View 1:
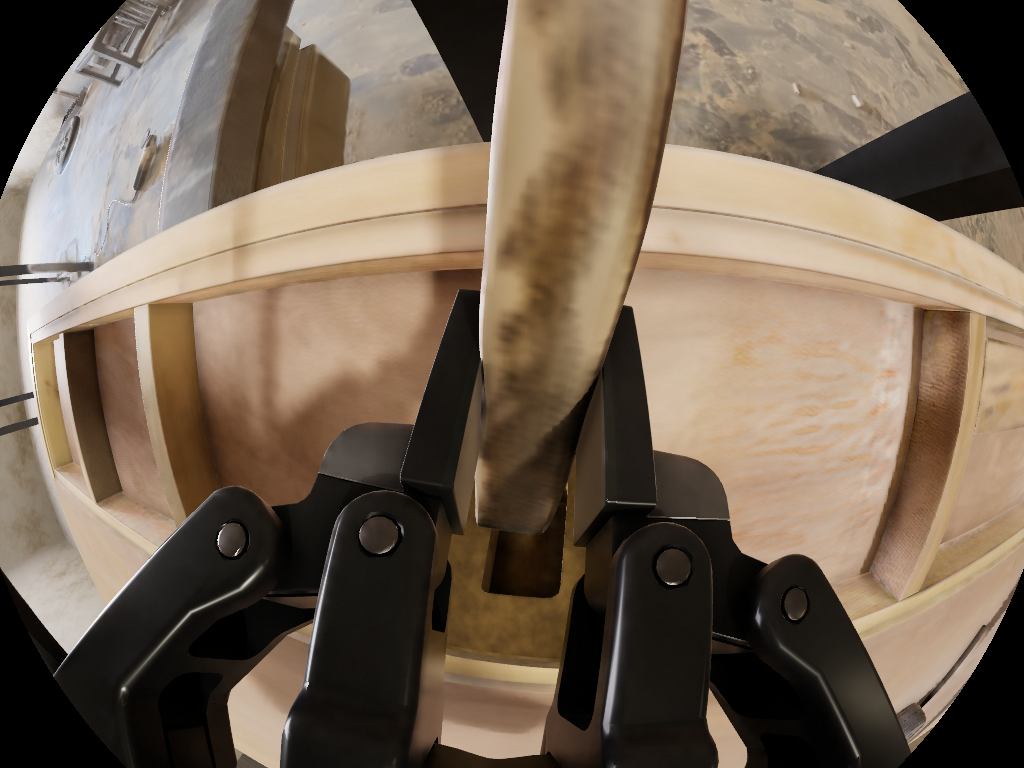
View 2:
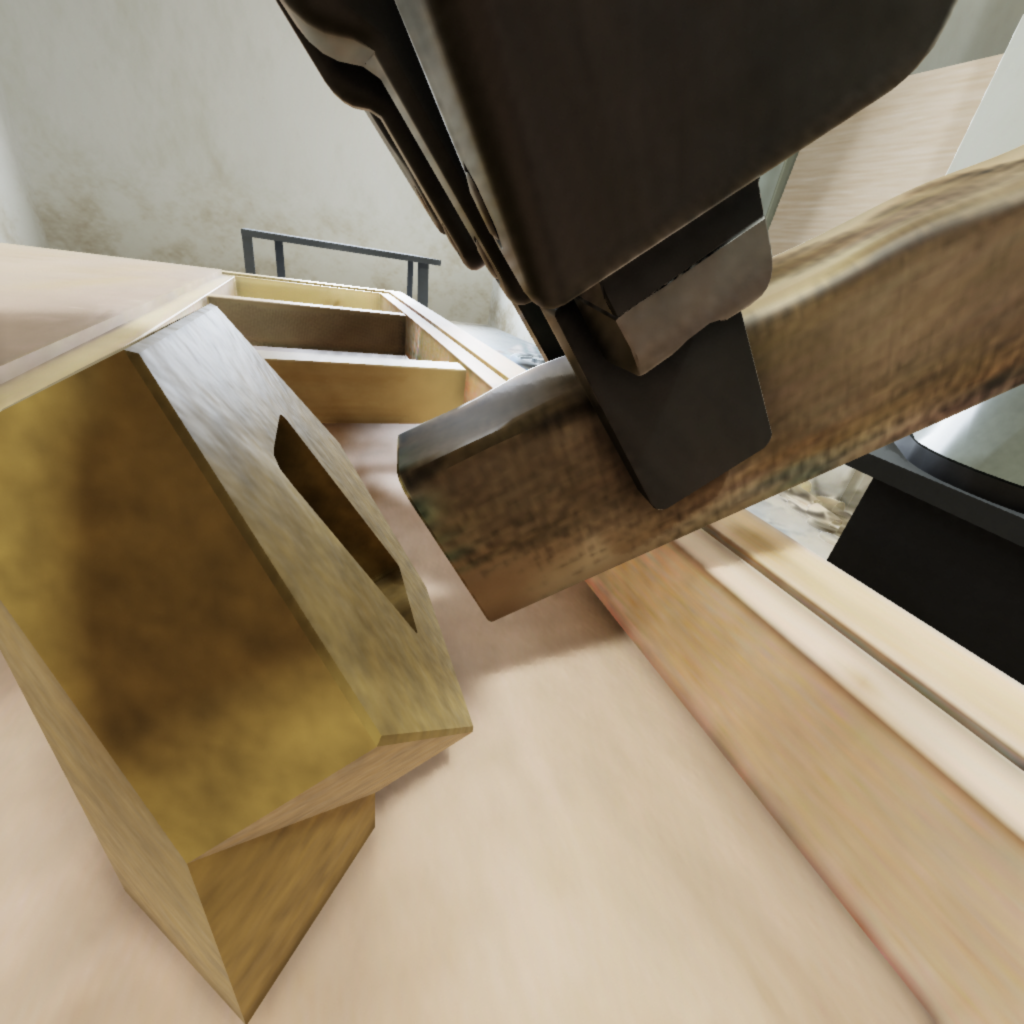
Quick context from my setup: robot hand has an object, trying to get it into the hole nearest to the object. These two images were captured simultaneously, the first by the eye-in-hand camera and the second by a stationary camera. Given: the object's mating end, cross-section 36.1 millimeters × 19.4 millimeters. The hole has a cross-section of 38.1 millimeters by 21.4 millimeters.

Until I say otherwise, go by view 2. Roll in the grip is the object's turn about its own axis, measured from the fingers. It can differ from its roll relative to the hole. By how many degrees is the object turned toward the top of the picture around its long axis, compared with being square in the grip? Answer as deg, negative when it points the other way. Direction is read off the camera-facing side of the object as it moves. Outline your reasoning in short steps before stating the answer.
Across its leading end, its midline runs from [395, 454] to [482, 591]
Square in the fingers, that would run from [395, 457] to [482, 588]
So it's rolled about 3° toward the top of the picture
So: +3

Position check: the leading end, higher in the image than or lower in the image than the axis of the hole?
lower

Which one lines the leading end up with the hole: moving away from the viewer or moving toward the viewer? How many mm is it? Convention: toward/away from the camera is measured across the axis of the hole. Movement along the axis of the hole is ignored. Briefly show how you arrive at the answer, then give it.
View 2: leading end at [444, 531], hole at [351, 526]
View 1: leading end at [520, 475], hole at [527, 533]
Let g be the gap along the axis, d the offset away from view 2's camera, and s the offset downward in view 2
s ≈ 8.9 mm
In view 2 it looks 13.9 mm out along the axis: 0.98 g + 0.21 d - 0.01 s = 13.9
In view 1 it looks -0.4 mm across the axis (right is positive): -0.74 d + 0.67 s = -0.4
Solving: g = 12.4 mm, d = 8.6 mm
So: toward, 8.6 mm

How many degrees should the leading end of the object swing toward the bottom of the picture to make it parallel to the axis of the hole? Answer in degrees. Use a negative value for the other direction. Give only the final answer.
+5

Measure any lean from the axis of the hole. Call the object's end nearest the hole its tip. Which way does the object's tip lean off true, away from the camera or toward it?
Away

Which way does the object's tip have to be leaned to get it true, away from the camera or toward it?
Toward

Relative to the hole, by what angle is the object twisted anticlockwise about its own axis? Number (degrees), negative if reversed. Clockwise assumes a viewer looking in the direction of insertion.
0

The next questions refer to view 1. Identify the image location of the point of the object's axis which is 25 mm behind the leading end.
[531, 414]

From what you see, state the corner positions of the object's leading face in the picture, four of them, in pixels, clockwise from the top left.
[496, 422], [558, 432], [549, 538], [472, 526]

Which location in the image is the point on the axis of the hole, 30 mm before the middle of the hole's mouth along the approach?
[521, 474]

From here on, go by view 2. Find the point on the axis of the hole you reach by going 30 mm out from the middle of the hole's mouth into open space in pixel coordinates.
[505, 439]

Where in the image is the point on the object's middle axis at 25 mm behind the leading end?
[564, 475]

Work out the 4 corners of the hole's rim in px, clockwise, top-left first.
[280, 411], [399, 566], [418, 635], [271, 460]

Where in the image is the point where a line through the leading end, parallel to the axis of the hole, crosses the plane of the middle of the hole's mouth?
[386, 564]

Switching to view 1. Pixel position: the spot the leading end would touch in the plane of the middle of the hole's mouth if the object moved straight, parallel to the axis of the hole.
[522, 498]
